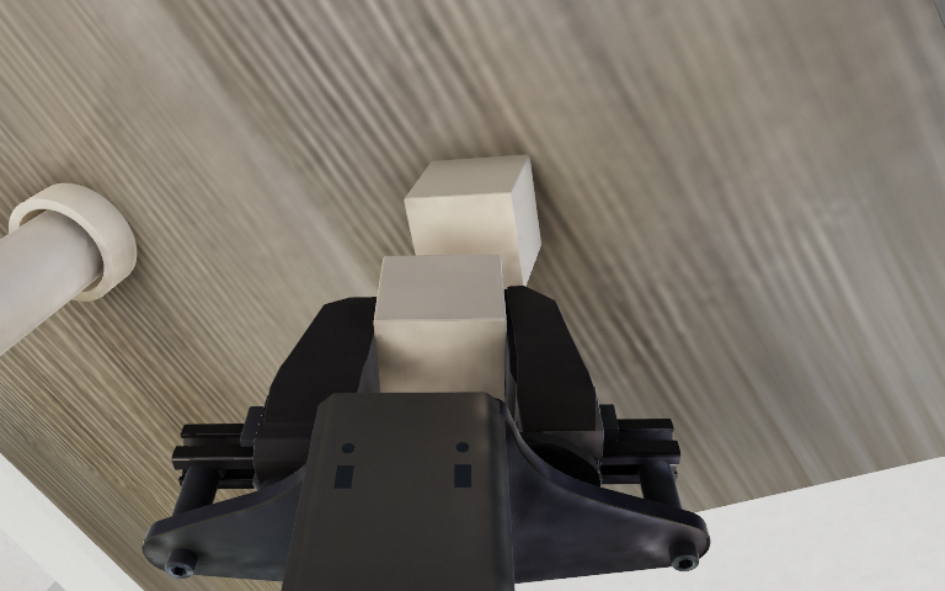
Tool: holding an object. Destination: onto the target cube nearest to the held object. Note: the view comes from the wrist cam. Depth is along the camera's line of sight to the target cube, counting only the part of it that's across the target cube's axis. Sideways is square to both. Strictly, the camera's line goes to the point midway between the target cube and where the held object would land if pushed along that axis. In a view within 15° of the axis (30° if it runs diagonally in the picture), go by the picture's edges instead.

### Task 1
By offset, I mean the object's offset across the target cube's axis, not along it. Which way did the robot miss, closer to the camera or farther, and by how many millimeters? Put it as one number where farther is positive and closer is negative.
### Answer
+5.4 mm
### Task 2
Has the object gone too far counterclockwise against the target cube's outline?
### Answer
No
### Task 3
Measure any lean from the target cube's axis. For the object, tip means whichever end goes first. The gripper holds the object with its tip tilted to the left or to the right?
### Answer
The tip is tilted to the left.
